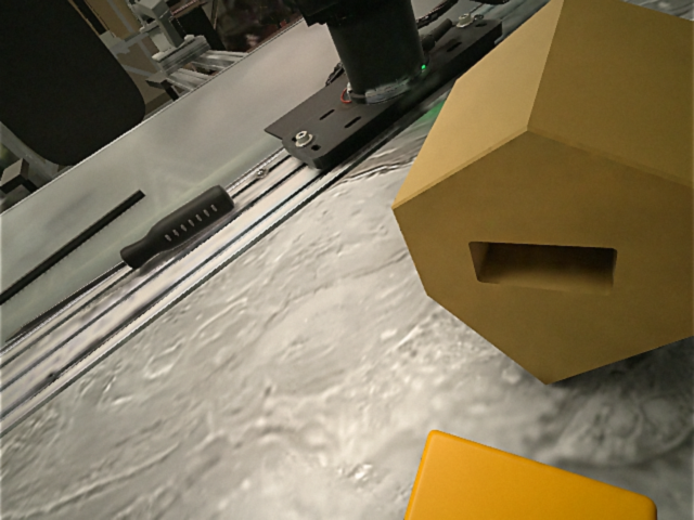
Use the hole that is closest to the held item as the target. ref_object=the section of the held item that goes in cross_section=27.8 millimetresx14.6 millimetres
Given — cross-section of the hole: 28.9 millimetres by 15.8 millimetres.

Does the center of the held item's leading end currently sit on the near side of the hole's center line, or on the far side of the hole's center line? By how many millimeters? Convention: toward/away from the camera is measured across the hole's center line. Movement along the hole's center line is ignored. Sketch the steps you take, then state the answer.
Leading end at (529, 471), hole at (537, 267)
Gap along the axis ≈ 44.6 mm
Pushed straight in, it lands at (564, 249)
Its miss has a component of 22.2 px to the near side
Scale that way ≈ 2.98 px/mm
Offset = 22.2 / 2.98 = 7.4 mm
Answer: 7.4 mm to the near side
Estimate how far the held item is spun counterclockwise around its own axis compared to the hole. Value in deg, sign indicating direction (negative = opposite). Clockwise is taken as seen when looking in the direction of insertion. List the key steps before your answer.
Across its leading end, its midline runs from (438, 441) to (649, 511)
Matched to the hole, that would run from (438, 441) to (649, 511)
So it's rolled about 0°
Answer: 0
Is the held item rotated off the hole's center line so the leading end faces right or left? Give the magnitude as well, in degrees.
1° left
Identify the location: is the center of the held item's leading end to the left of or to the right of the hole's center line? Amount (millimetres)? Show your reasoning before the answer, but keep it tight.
Leading end at (529, 471), hole at (537, 267)
Gap along the axis ≈ 44.6 mm
Pushed straight in, it lands at (564, 249)
Its miss has a component of 23.9 px right
Scale that way ≈ 5.19 px/mm
Offset = 23.9 / 5.19 = 4.6 mm
Answer: 4.6 mm right
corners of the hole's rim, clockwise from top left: (467, 240), (618, 248), (611, 296), (477, 281)
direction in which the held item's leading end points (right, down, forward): [0.40, -0.75, 0.53]
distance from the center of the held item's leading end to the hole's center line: 8.8 mm
